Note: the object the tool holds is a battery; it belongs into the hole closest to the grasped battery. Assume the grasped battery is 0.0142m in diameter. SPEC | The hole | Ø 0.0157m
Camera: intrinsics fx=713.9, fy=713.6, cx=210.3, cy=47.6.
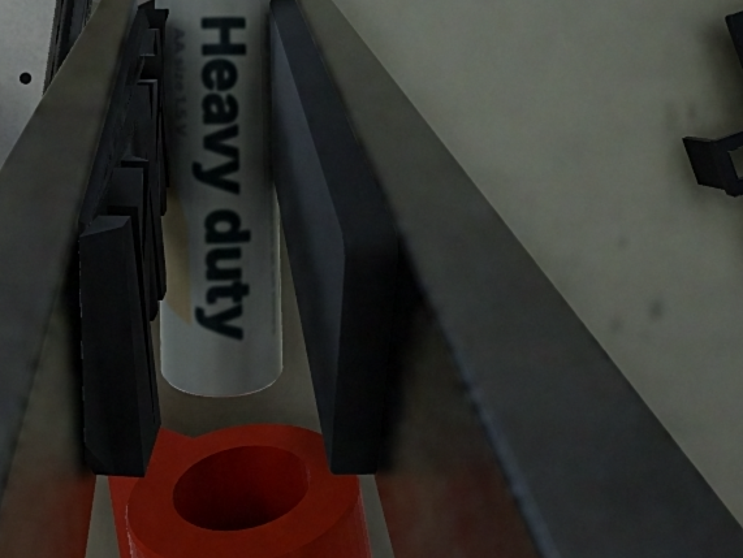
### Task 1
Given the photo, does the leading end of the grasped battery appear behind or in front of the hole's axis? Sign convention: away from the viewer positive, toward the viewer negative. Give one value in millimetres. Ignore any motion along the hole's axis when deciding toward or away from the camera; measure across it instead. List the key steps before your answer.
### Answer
Leading end at x=221, y=374, hole at x=241, y=484
Gap along the axis ≈ 11.3 mm
Pushed straight in, it lands at x=237, y=471
Its miss has a component of 13.5 px away from the viewer
Scale that way ≈ 5.01 px/mm
Offset = 13.5 / 5.01 = 2.7 mm
=> 2.7
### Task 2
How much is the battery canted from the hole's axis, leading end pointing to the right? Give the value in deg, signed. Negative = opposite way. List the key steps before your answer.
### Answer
Leading end at x=221, y=374
30 mm back along its center line: x=216, y=117
If it were straight, that would be at x=181, y=121
The difference has a component of 35.5 px to the right
At about 8.43 px/mm, that's 35.5 / 8.43 = 4.2 mm
Its back end leans asin(4.2 / 30) = 8° that way, so its leading end points to the left
=> -8
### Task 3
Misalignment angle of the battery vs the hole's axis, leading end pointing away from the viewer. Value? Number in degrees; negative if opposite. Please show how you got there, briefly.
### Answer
If it were straight, the battery would be seen about 67° from end-on
It's seen about 68° from end-on
Its back end leans 68 - 67 = 1° away from the viewer, so its leading end points toward the viewer
=> -1
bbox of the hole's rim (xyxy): [172, 445, 310, 530]
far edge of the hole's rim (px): x=235, y=447
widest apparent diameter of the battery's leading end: 121 px
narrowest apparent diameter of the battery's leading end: 50 px
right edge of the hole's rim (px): x=309, y=470
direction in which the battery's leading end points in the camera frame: [0.02, 1.00, -0.05]
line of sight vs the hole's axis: 60°
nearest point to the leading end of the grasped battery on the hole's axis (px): x=225, y=384
